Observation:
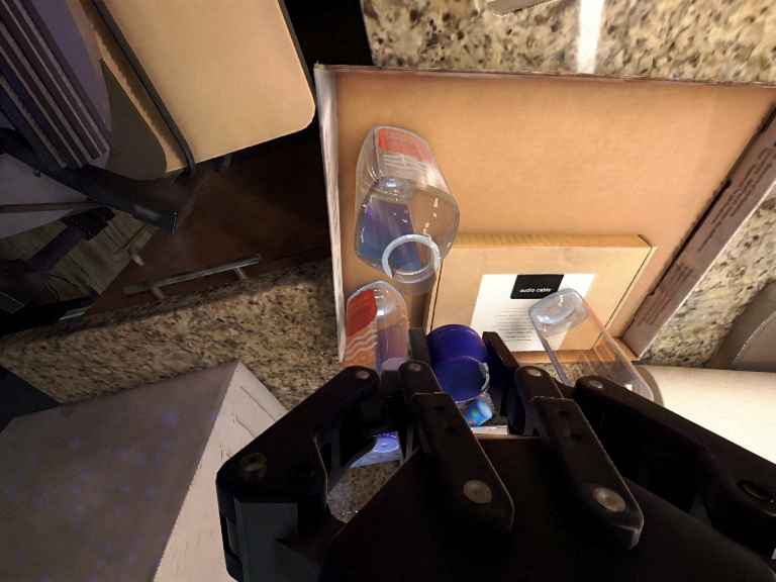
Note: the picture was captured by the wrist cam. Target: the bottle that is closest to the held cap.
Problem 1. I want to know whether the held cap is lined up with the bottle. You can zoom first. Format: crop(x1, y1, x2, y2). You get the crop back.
crop(300, 190, 510, 400)
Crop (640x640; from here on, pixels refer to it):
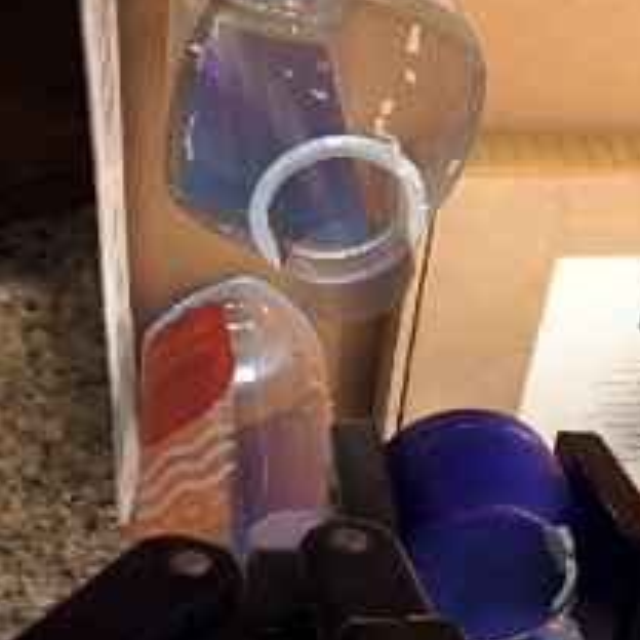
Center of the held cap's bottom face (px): (460, 481)
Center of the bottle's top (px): (349, 274)
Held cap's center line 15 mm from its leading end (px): (476, 550)
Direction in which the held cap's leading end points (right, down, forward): [0.00, -0.52, 0.85]
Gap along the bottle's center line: 37 mm
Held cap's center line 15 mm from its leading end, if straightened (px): (480, 560)
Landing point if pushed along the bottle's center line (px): (420, 326)
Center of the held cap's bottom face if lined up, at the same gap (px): (378, 428)

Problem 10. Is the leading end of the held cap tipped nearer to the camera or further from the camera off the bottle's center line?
Further

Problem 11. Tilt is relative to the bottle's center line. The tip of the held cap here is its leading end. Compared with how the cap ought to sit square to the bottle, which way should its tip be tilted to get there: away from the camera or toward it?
Toward it

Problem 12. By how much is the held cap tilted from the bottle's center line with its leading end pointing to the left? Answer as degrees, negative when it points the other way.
-1.3

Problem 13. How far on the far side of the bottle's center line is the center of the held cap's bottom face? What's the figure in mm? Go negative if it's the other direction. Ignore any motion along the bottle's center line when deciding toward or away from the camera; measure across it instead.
15

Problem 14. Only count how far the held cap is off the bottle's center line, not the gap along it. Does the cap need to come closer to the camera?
Yes.

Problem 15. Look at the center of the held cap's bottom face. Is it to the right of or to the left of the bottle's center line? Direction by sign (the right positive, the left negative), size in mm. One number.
10

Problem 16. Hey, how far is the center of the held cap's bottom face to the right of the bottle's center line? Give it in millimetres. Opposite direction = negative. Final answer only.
10
